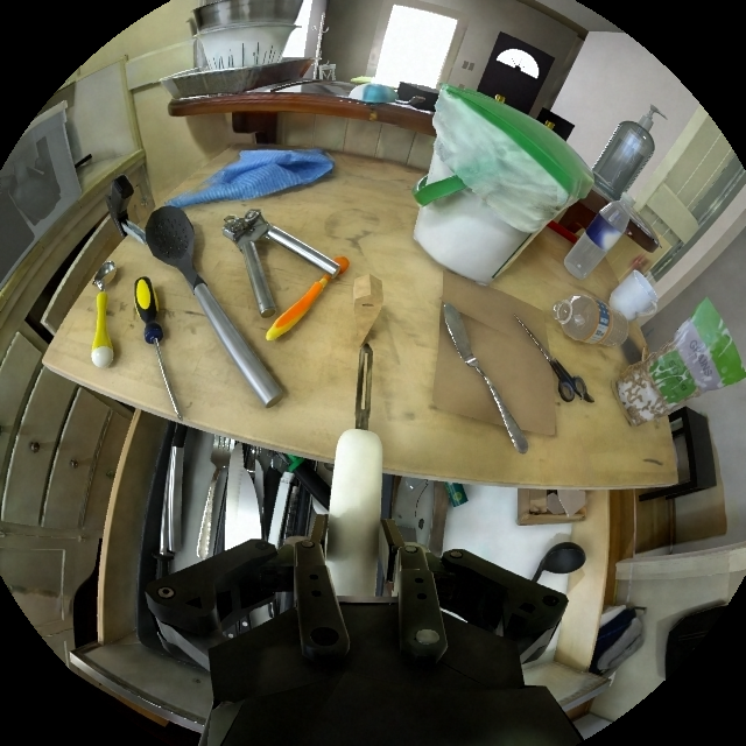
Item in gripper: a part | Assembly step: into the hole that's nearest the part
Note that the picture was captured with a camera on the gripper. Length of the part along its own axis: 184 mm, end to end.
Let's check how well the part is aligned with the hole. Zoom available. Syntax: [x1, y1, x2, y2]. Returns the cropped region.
[290, 240, 430, 380]
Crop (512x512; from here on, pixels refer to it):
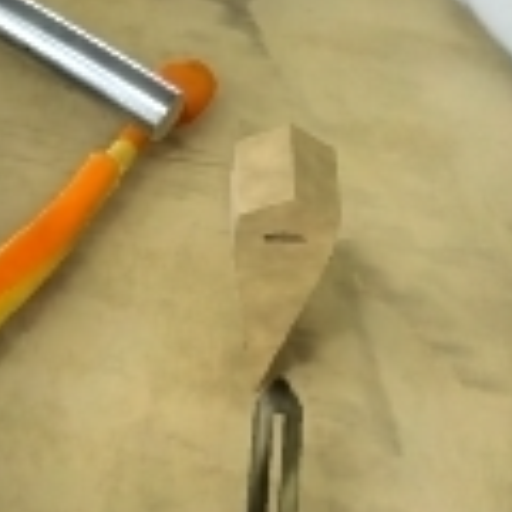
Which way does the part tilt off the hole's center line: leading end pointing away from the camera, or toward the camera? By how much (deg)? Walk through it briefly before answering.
If it were straight, the part would be seen about 57° from end-on
It's seen about 53° from end-on
Its rear end leans 57 - 53 = 4° toward the camera, so its leading end points away from the camera
Final answer: away, 4 degrees
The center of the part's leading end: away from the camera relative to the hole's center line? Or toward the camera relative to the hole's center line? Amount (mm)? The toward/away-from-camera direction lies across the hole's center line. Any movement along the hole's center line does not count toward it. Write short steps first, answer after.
Leading end at (281, 377), hole at (285, 237)
Gap along the axis ≈ 41.4 mm
Pushed straight in, it lands at (275, 223)
Its miss has a component of 13.9 px toward the camera
Scale that way ≈ 2.86 px/mm
Offset = 13.9 / 2.86 = 4.9 mm
Final answer: toward, 4.9 mm
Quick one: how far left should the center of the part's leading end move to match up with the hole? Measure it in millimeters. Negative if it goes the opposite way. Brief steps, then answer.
Leading end at (281, 377), hole at (285, 237)
Gap along the axis ≈ 41.4 mm
Pushed straight in, it lands at (275, 223)
Its miss has a component of 9.7 px left
Scale that way ≈ 4.41 px/mm
Offset = 9.7 / 4.41 = 2.2 mm
Final answer: -2.2
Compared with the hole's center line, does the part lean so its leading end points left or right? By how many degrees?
right, 6 degrees
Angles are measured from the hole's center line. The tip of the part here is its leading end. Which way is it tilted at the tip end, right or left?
right
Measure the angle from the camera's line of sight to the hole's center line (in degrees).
50 degrees
